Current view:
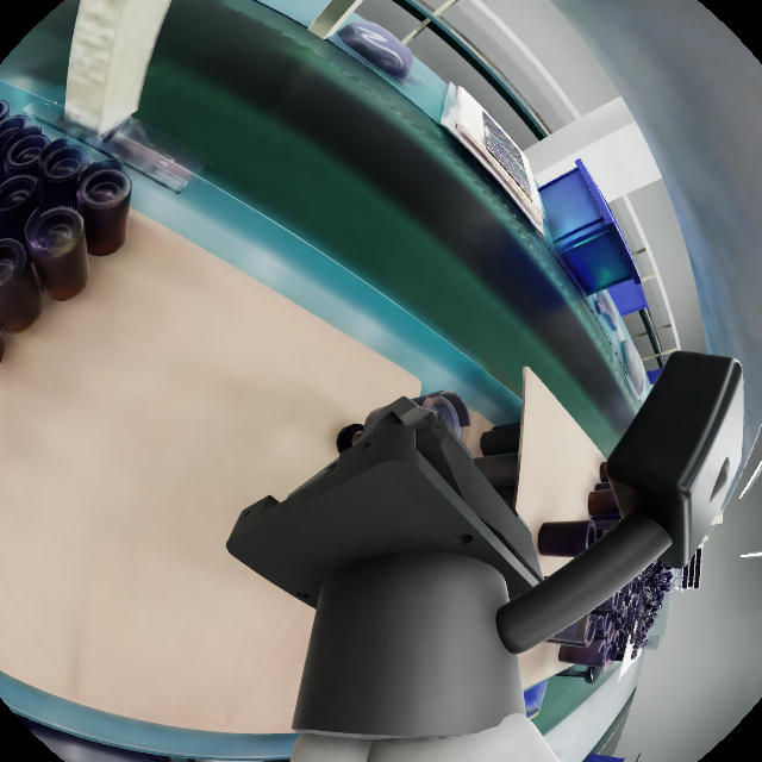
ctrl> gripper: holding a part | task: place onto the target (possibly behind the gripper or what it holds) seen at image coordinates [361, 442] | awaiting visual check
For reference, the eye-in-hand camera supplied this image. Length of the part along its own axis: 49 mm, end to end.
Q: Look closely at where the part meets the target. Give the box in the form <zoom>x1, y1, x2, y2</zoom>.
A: <zoom>280, 320, 480, 520</zoom>
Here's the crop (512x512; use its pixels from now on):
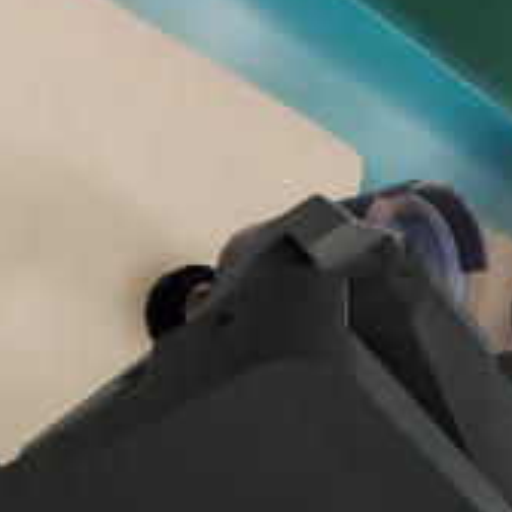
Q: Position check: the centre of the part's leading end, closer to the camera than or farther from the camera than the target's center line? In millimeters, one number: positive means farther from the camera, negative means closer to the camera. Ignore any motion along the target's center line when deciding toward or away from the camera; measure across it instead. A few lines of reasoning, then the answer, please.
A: Leading end at x=267, y=291, target at x=209, y=312
Gap along the axis ≈ 26.7 mm
Pushed straight on, it lands at x=198, y=304
Its miss has a component of 9.6 px closer to the camera
Scale that way ≈ 3.29 px/mm
Offset = 9.6 / 3.29 = 2.9 mm
Final answer: -2.9
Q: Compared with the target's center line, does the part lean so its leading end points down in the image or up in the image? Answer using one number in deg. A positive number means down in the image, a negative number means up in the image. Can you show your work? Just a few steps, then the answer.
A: Leading end at x=267, y=291
30 mm back along its center line: x=365, y=273
If it were straight, that would be at x=363, y=271
The difference has a component of 1.8 px down in the image
At about 5.07 px/mm, that's 1.8 / 5.07 = 0.4 mm
Its tail end leans asin(0.4 / 30) = 1° that way, so its leading end points up in the image
Final answer: -1
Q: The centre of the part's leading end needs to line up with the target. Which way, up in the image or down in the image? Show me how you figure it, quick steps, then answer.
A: Leading end at x=267, y=291, target at x=209, y=312
Gap along the axis ≈ 26.7 mm
Pushed straight on, it lands at x=198, y=304
Its miss has a component of 9.6 px up in the image
Scale that way ≈ 4.05 px/mm
Offset = 9.6 / 4.05 = 2.4 mm
Final answer: down
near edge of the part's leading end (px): x=213, y=300
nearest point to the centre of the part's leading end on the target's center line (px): x=278, y=299
